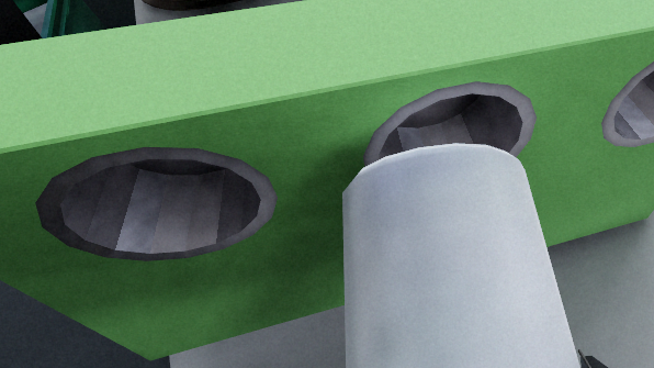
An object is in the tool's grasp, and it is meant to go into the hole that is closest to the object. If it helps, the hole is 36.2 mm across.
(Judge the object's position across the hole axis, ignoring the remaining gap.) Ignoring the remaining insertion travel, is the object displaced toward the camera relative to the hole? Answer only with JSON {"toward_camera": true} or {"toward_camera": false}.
{"toward_camera": true}

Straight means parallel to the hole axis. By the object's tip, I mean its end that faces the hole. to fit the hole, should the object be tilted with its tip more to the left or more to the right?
left

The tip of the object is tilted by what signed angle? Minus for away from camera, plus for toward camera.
+12°

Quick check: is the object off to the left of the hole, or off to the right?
It's off to the left.
